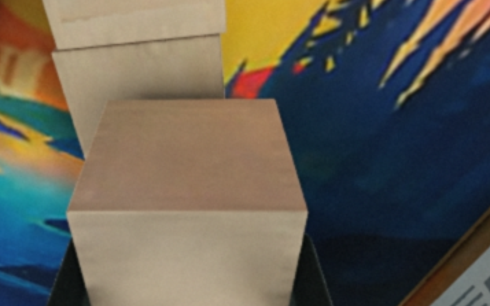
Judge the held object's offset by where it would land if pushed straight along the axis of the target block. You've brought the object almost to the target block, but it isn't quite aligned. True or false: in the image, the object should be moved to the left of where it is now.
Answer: True
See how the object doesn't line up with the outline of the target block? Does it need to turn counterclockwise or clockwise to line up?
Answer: counterclockwise
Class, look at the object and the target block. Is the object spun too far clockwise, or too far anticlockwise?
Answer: clockwise
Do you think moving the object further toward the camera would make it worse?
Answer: No
